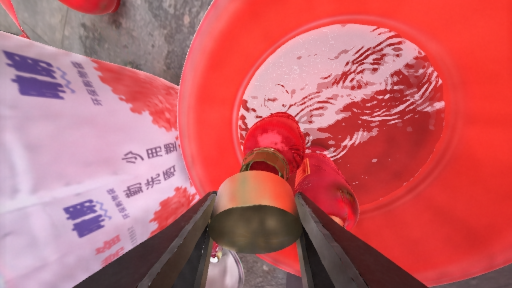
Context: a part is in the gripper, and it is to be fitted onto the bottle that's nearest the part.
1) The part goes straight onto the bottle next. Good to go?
No. Swing the part's tail end 17° to the left and 9° nearer to the camera, pivoting on its leading end. Shift the part 10.9 mm further from the camera. Then slide it straight on.
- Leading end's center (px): [255, 197]
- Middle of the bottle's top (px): [260, 181]
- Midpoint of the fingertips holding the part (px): [255, 199]
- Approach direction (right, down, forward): [0.24, -0.32, 0.92]
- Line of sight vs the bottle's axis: 34°
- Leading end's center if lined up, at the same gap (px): [249, 209]
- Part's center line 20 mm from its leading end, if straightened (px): [245, 222]
